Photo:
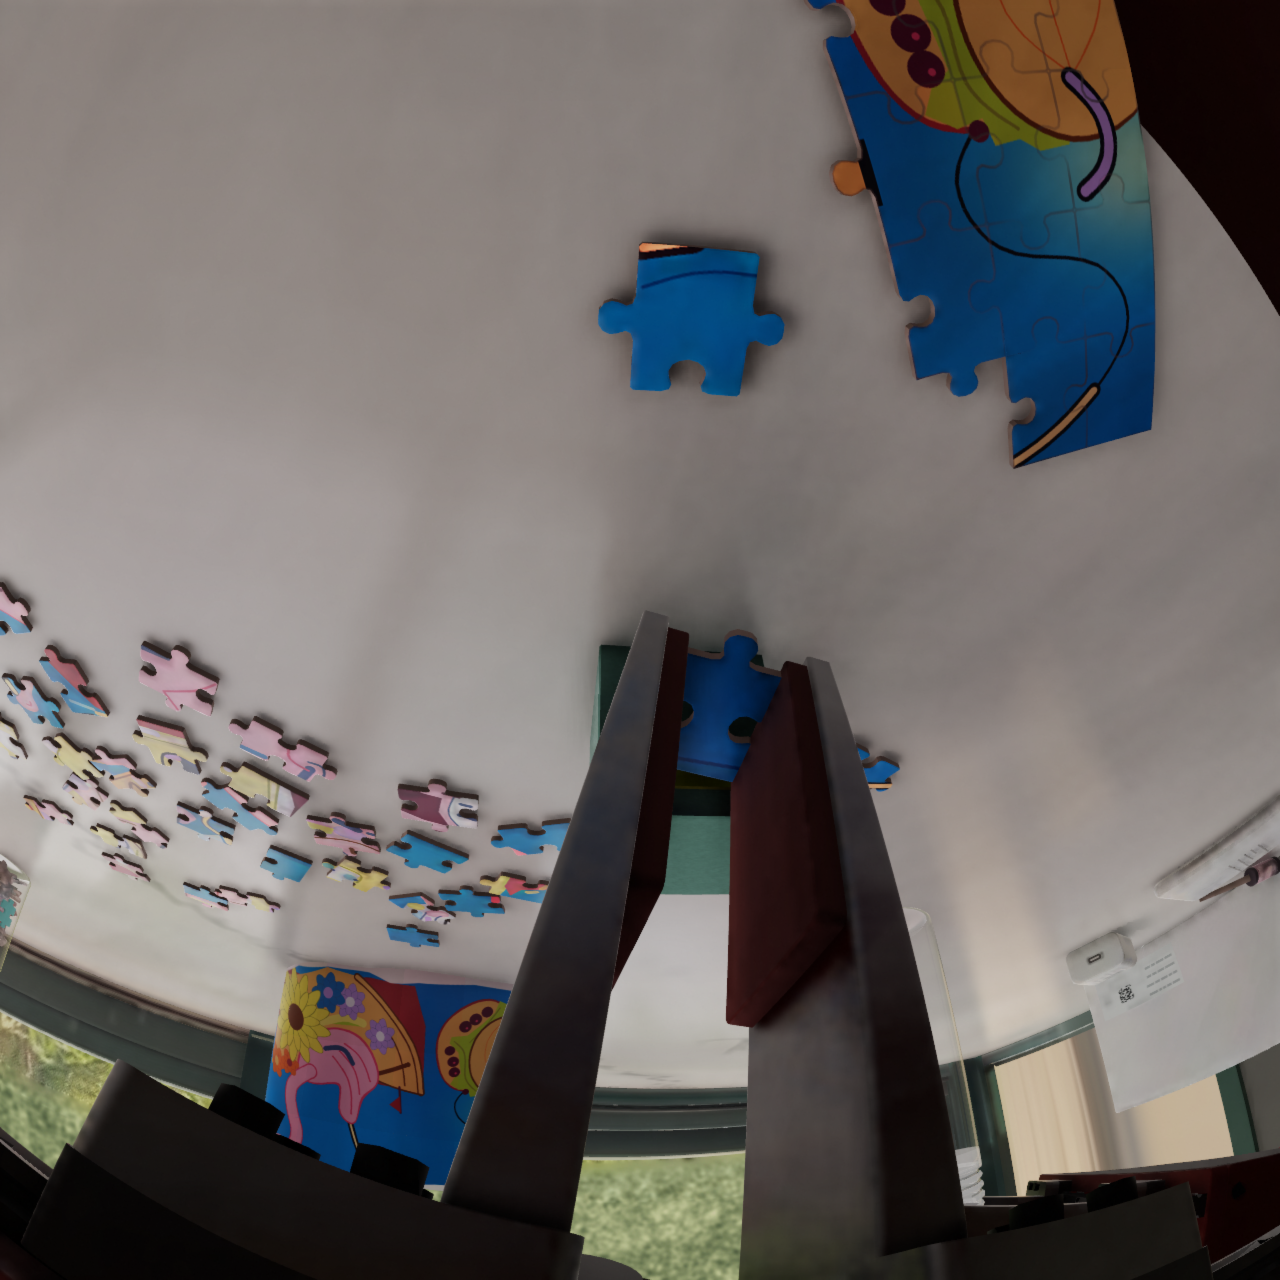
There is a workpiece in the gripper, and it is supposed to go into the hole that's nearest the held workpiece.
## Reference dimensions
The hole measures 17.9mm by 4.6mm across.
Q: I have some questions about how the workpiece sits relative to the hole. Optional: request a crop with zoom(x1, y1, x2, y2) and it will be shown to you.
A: zoom(560, 640, 840, 920)
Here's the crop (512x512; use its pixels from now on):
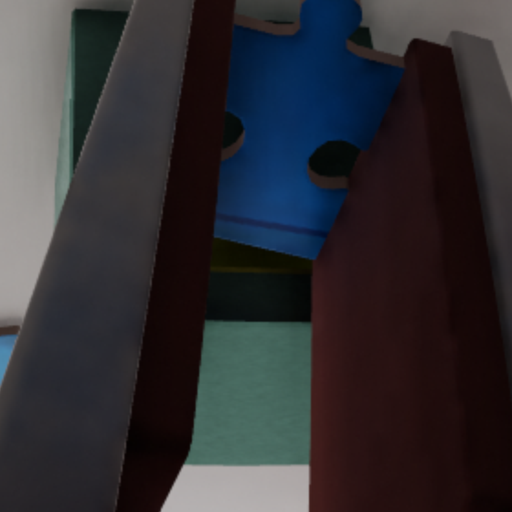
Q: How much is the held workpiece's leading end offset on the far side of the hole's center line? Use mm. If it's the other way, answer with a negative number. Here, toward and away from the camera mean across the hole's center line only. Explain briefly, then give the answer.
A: Leading end at (238, 236), hole at (237, 244)
Gap along the axis ≈ 3.8 mm
Pushed straight in, it lands at (230, 261)
Its miss has a component of 18.1 px nearer to the camera
Scale that way ≈ 9.54 px/mm
Offset = 18.1 / 9.54 = 1.9 mm
Final answer: -1.9
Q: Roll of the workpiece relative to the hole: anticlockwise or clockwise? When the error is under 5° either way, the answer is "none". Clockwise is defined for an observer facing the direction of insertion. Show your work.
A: Across its leading end, its midline runs from (150, 215) to (324, 256)
Matched to the hole, that would run from (150, 225) to (322, 246)
So it's rolled about 9° clockwise
Final answer: clockwise
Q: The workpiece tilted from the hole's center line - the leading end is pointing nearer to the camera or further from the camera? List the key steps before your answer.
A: Leading end at (238, 236)
20 mm back along its center line: (317, 42)
If it were straight, that would be at (288, 73)
The difference has a component of 42.2 px further from the camera
At about 9.89 px/mm, that's 42.2 / 9.89 = 4.3 mm
Its tail end leans asin(4.3 / 20) = 12° that way, so its leading end points nearer to the camera
Final answer: nearer
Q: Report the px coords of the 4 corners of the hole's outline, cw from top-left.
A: (132, 218), (335, 226), (341, 269), (133, 263)
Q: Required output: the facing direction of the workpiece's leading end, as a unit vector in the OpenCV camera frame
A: [-0.24, 0.81, 0.53]
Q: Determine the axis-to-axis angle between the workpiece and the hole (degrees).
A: 13°
